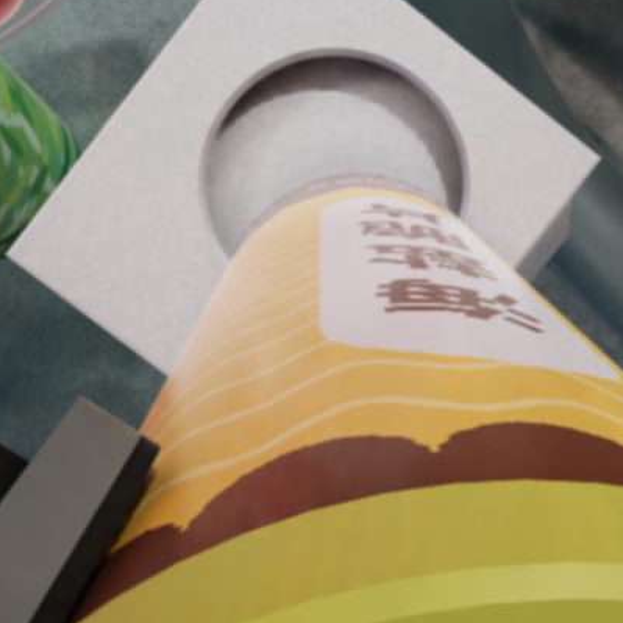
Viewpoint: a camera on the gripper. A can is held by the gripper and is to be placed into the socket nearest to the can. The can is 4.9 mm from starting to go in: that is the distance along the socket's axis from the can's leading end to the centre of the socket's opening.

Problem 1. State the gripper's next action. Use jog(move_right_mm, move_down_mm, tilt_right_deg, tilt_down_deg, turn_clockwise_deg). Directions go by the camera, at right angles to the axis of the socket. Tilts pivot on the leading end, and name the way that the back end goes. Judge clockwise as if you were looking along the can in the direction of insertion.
jog(-5.6, -30.8, -1, -7, 0)
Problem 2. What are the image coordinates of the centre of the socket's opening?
(334, 185)
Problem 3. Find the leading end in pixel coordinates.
(356, 305)
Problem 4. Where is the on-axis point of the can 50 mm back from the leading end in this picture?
(366, 360)
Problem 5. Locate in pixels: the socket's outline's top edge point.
(334, 47)
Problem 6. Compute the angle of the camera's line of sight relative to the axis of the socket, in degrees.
1.3 degrees
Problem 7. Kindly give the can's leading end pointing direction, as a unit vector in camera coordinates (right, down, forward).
[-0.07, -0.17, 0.98]
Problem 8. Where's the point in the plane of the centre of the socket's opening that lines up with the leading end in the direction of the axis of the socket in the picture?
(356, 303)
